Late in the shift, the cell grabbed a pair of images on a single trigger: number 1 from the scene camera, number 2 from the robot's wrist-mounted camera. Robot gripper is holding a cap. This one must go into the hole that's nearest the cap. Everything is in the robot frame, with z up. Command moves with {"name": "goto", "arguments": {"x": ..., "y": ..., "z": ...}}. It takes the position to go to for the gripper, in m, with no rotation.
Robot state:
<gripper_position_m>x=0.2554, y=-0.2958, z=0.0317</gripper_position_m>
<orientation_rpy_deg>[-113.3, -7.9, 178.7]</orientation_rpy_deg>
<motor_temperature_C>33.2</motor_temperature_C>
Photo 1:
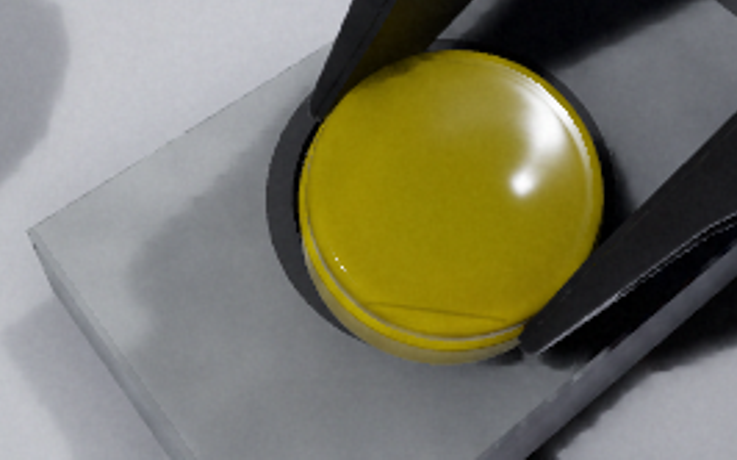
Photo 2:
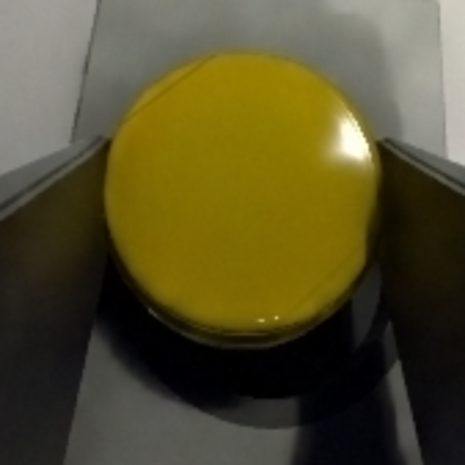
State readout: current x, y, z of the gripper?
x=0.2554, y=-0.2958, z=0.0317
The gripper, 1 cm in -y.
{"name": "goto", "arguments": {"x": 0.2554, "y": -0.3058, "z": 0.0317}}
